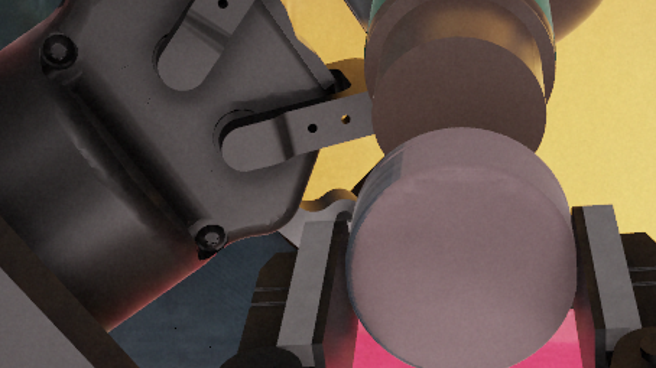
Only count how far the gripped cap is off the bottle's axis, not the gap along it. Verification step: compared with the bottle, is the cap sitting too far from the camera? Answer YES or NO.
YES

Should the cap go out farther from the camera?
No

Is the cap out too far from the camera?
Yes

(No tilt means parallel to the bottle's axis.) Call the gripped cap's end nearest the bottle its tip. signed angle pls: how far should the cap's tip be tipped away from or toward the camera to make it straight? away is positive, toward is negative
-10°

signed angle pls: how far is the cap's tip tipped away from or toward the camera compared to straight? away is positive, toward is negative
+10°
